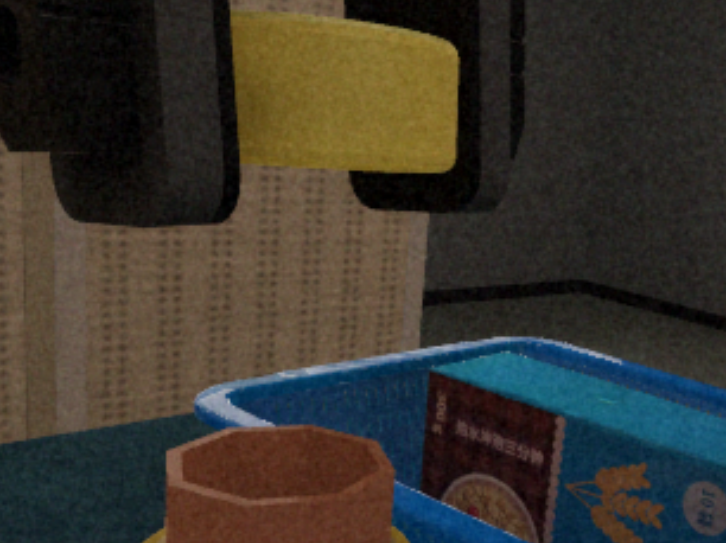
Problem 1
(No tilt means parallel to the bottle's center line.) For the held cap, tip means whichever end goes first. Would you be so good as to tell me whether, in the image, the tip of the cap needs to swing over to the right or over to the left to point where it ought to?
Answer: It needs to swing 2° over to the left.
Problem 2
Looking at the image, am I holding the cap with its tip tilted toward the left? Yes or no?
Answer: No
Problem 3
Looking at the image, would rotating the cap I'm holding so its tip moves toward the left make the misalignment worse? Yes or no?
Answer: No
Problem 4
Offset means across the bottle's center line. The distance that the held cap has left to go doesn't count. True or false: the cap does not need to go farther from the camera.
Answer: True
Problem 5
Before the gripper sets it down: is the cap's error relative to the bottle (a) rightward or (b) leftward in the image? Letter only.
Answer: a
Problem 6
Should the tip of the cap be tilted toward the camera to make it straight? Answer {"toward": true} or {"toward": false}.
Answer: {"toward": false}
